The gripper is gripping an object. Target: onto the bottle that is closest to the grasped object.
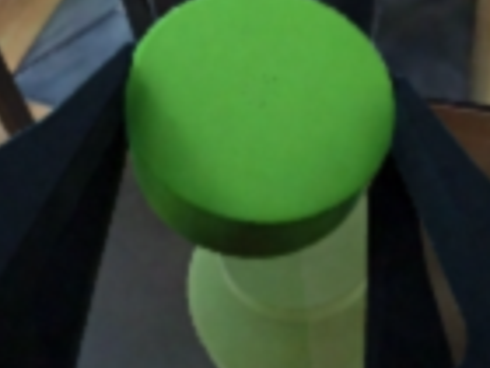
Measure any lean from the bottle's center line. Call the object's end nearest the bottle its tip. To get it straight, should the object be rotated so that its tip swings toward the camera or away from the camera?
Toward the camera
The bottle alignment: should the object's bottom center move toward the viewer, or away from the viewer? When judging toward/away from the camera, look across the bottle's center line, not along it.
Toward
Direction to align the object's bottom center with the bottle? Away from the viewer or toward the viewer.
Toward
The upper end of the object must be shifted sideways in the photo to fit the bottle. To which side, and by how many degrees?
Left, 10°
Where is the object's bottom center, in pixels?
(251, 145)
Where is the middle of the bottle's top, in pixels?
(297, 232)
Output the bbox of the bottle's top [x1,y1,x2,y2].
[215, 162, 381, 309]
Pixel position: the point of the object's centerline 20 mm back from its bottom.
(261, 96)
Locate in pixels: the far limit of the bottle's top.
(286, 163)
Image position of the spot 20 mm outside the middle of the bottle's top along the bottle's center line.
(294, 195)
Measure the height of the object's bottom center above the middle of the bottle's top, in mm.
40.2 mm
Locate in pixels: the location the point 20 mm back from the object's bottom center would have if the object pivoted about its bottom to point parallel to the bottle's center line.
(240, 84)
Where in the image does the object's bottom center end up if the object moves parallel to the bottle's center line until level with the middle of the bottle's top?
(267, 229)
